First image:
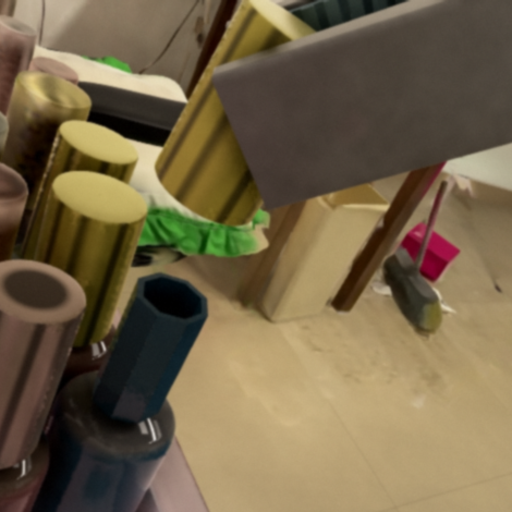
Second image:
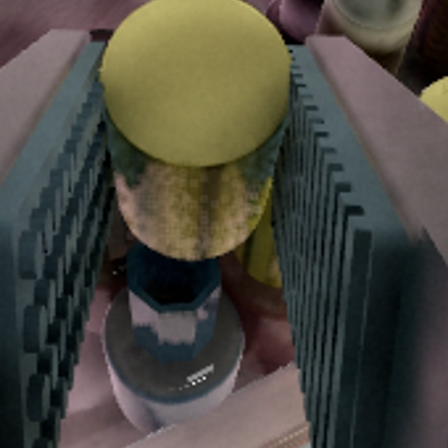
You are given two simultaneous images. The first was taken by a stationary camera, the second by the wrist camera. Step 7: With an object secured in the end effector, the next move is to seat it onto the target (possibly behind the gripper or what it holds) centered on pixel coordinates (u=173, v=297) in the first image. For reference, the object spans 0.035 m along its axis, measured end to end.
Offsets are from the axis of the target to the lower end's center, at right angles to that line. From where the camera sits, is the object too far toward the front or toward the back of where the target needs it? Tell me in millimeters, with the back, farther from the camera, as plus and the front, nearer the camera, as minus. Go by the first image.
+2 mm
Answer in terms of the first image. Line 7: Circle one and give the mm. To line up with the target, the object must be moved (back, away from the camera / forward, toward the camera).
Forward, toward the camera, 2 mm
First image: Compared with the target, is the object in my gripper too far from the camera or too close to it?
It's too far from the camera.
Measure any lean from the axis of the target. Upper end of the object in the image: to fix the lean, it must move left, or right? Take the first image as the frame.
left
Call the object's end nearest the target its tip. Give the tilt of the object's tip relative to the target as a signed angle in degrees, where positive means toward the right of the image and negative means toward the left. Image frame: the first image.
-5°
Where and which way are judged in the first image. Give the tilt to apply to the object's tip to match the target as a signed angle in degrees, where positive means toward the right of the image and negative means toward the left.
+5°
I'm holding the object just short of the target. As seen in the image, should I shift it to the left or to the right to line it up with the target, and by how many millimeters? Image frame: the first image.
To the right, 3 mm
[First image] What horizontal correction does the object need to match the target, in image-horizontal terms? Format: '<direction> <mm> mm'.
right 3 mm
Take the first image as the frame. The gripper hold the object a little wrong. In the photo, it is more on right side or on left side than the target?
Left side
